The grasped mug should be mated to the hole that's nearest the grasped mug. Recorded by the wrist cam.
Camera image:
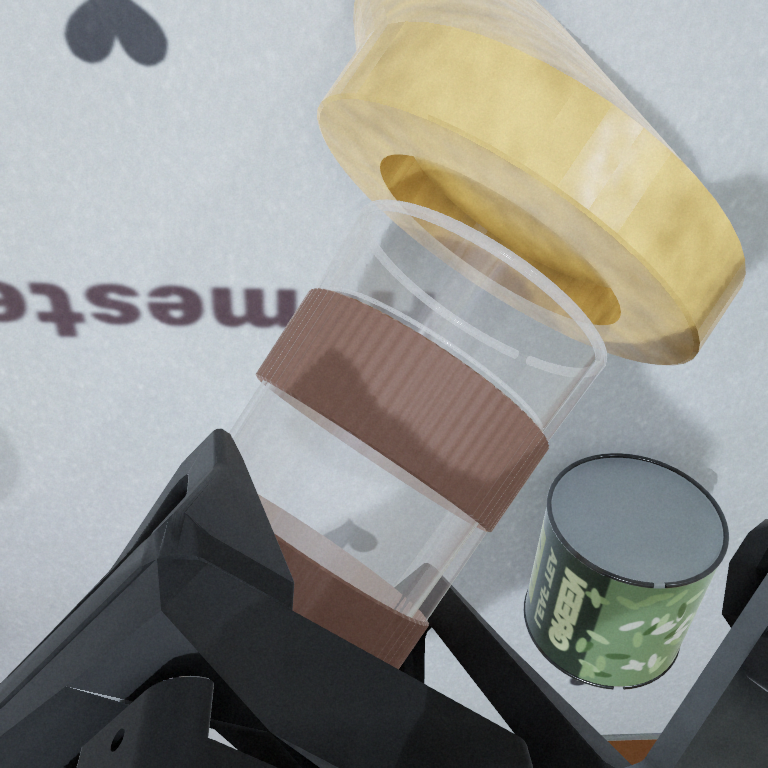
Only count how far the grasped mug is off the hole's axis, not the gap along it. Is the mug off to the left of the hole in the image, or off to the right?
It's off to the right.

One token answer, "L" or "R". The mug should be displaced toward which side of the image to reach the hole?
L

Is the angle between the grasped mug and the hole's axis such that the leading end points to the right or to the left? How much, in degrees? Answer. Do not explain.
Left, 0.4°

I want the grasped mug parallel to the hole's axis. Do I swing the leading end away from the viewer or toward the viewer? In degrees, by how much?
Toward, 5.5°

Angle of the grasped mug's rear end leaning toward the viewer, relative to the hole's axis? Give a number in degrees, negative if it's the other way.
5.5

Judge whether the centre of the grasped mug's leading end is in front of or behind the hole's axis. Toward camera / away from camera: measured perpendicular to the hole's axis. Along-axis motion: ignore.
In front
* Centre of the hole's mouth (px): [496, 245]
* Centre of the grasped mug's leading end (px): [480, 290]
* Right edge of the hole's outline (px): [613, 323]
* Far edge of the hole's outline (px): [479, 271]
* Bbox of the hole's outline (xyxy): [380, 154, 620, 325]
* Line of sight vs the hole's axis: 75.2°
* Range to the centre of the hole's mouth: 20.5 cm
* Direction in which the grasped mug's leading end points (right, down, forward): [0.55, -0.82, 0.13]
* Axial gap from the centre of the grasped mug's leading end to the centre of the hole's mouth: 13.0 mm
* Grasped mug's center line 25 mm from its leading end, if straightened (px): [425, 372]
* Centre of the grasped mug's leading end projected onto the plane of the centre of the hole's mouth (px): [508, 248]
